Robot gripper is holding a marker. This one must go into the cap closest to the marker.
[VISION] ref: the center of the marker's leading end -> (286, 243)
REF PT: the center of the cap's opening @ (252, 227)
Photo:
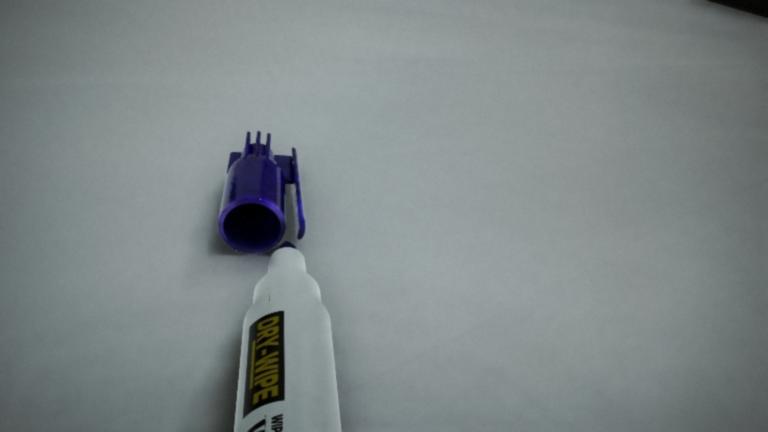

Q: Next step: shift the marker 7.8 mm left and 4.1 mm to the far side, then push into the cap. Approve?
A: No. Swing the marker's back end 4° to the far side, pivoting on its leading end. Then make that move, and slide it straight in.

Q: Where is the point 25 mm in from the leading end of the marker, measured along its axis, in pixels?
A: (287, 313)

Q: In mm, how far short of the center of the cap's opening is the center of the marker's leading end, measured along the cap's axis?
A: 12.5 mm

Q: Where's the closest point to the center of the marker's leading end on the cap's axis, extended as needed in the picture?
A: (249, 258)

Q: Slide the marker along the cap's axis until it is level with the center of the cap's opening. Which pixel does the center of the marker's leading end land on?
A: (286, 213)
